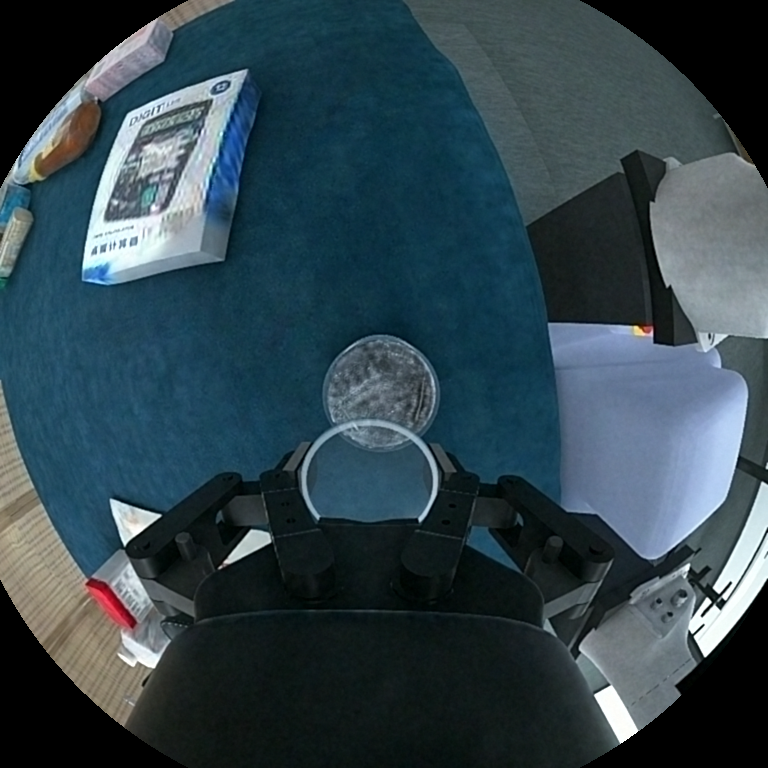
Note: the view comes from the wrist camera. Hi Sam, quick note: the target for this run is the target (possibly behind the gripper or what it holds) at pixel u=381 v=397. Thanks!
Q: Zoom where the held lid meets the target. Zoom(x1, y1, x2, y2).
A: zoom(160, 250, 490, 580)
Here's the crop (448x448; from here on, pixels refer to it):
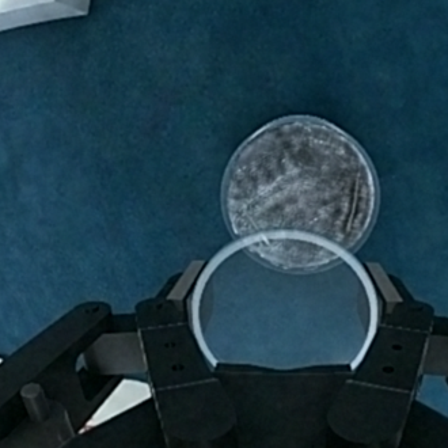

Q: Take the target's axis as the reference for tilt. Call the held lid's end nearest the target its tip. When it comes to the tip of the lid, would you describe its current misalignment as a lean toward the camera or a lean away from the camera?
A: Away

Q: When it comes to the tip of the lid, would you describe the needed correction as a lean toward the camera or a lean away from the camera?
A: Toward

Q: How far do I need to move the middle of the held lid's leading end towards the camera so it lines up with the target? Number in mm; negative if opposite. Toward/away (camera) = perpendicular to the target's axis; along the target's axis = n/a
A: 32.7

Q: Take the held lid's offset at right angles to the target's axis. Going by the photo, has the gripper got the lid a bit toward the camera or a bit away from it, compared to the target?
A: A bit away from the camera, 32.7 mm.
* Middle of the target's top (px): [300, 200]
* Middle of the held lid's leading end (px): [284, 312]
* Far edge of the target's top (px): [298, 275]
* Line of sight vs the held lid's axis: 25°

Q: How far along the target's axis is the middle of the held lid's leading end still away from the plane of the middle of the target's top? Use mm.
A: Unclear from nearly end-on: probably 20 to 35 mm. A side view would settle it.
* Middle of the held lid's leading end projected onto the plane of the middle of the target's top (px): [286, 283]
